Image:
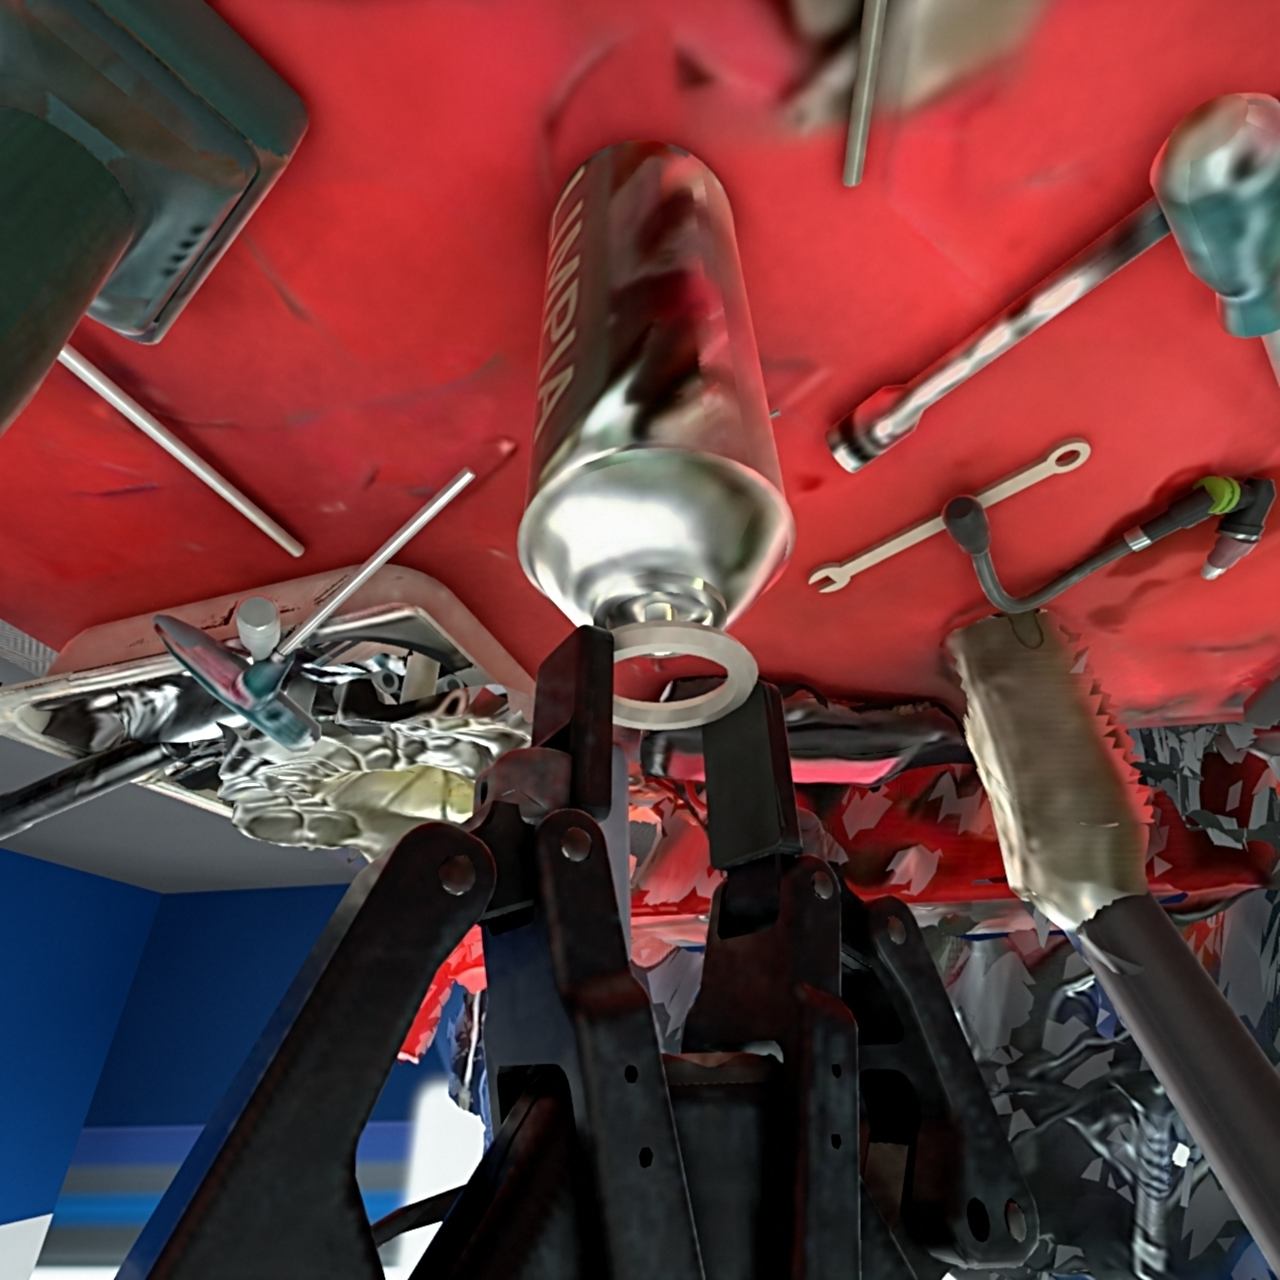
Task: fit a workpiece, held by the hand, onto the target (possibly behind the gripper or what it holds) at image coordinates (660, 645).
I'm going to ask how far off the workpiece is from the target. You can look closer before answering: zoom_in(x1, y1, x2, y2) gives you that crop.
zoom_in(570, 510, 820, 760)
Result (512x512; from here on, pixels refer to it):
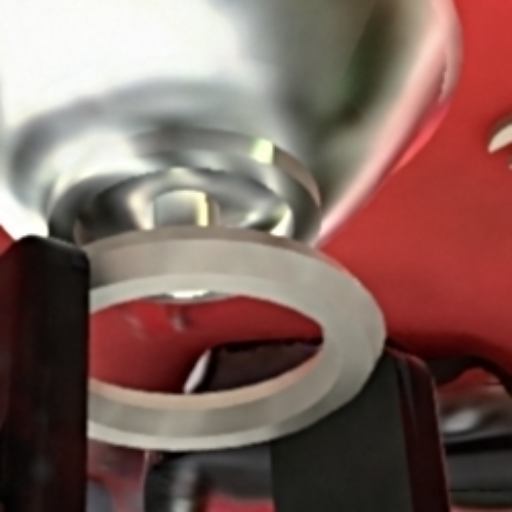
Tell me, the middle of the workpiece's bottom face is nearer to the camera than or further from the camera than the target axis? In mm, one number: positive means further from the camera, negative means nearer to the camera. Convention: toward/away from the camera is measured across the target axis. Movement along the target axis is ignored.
+3.9
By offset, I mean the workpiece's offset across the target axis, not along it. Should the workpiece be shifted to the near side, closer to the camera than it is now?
Yes
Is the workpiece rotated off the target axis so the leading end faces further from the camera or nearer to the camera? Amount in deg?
Further, 1.1°
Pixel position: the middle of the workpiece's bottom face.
(189, 326)
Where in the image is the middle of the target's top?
(185, 277)
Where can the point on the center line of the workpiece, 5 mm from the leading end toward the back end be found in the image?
(190, 366)
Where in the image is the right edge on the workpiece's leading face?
(374, 319)
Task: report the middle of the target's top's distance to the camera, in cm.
14.6 cm
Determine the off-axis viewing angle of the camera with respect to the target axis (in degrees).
58.3°
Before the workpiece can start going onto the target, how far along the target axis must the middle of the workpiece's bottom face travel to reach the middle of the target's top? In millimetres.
3.8 mm
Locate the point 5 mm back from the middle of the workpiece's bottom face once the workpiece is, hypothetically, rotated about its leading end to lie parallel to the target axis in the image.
(191, 367)
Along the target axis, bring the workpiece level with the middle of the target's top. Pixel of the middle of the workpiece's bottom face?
(187, 295)
